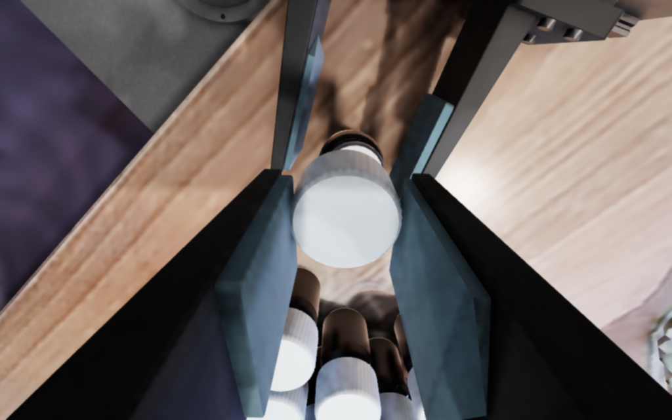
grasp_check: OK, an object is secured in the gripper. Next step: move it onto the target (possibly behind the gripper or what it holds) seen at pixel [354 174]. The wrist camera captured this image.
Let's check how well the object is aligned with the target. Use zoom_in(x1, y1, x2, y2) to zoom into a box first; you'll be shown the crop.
zoom_in(240, 100, 420, 280)
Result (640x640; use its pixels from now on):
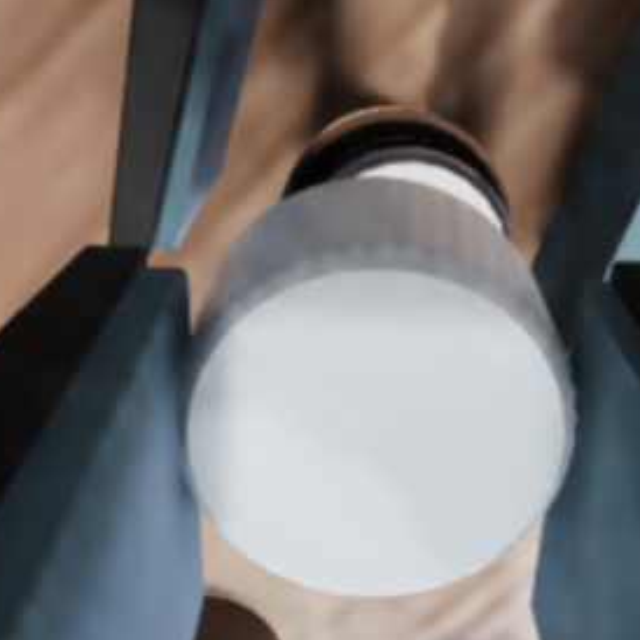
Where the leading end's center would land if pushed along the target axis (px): (369, 326)
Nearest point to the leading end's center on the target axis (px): (411, 278)
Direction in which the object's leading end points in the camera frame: [0.01, -0.47, 0.88]
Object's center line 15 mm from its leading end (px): (374, 438)
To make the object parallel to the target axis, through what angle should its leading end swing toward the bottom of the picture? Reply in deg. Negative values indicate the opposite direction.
10
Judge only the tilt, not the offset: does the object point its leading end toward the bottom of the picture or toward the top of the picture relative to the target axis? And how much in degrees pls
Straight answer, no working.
Up, 10°
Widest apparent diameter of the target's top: 204 px
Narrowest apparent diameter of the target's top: 196 px
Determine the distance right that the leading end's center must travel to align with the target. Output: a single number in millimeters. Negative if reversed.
3
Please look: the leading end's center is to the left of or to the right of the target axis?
Left
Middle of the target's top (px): (407, 266)
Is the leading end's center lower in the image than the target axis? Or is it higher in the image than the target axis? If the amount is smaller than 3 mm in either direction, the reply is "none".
Lower
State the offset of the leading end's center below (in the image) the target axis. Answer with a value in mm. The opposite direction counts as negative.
5
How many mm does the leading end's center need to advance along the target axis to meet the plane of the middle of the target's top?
Hard to tell from nearly end-on: probably 0 to 10 mm. A side view would settle it.
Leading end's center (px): (370, 343)
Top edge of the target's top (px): (409, 161)
